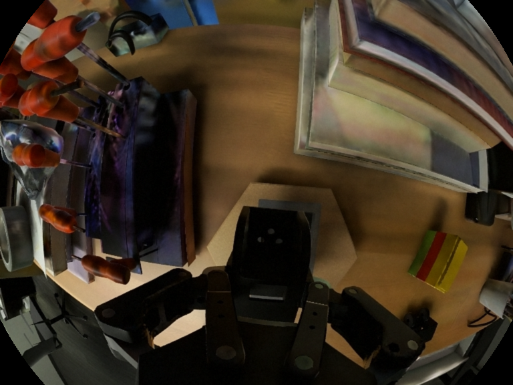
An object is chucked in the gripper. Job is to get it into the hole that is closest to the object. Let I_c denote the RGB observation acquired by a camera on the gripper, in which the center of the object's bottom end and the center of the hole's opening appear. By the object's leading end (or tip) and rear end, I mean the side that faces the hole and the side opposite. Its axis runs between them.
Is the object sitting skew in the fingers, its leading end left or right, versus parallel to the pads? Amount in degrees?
Left, 1°
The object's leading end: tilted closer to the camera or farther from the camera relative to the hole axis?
Closer
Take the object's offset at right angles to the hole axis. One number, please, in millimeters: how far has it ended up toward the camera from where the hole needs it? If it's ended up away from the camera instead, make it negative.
+10.3 mm
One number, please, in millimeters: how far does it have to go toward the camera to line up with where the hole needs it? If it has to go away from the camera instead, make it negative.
-10.3 mm
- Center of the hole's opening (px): (285, 255)
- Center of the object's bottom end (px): (267, 256)
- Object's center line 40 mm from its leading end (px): (266, 288)
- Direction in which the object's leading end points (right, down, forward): [0.07, -0.20, 0.98]
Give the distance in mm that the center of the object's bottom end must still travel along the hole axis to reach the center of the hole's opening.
Hard to tell at this size: roughly 16 to 36 mm. A closer look would help.
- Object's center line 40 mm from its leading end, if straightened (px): (267, 275)
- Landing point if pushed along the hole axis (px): (267, 247)
